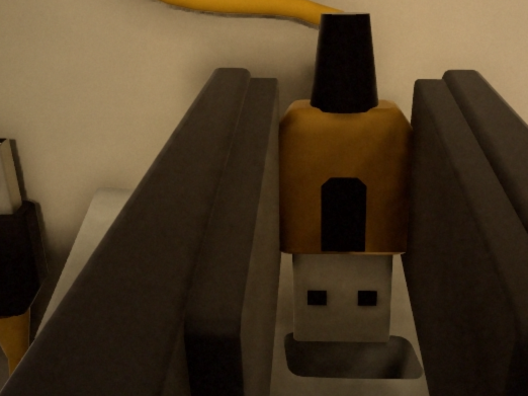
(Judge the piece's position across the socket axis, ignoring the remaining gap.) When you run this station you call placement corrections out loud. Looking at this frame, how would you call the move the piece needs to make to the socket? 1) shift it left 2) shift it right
2
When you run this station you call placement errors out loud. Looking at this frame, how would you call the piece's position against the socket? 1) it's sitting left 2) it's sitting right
1
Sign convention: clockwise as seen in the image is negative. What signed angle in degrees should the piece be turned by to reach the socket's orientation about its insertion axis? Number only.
10
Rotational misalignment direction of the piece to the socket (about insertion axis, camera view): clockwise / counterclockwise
clockwise
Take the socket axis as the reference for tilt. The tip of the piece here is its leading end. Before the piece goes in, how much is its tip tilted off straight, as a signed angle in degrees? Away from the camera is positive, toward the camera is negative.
-4°
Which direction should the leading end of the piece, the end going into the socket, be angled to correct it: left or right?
left
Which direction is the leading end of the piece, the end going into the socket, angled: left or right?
right
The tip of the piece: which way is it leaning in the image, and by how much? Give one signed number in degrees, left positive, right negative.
-9°
